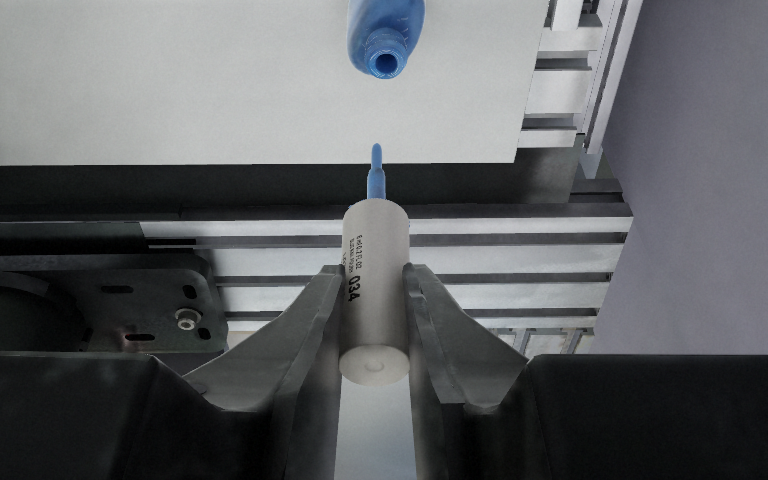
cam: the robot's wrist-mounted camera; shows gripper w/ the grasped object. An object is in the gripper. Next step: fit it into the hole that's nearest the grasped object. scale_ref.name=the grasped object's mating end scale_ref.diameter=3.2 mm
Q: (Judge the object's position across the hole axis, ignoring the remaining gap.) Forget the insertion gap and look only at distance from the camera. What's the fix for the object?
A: Move it toward the camera.
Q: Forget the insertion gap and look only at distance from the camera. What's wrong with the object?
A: Too far from the camera.
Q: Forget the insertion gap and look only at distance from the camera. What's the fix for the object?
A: Move it toward the camera.
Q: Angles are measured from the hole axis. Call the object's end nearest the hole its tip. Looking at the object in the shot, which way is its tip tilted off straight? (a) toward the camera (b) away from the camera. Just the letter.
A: b
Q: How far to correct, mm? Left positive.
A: -3.0 mm
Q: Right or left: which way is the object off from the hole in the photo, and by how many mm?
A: Left, 3.0 mm
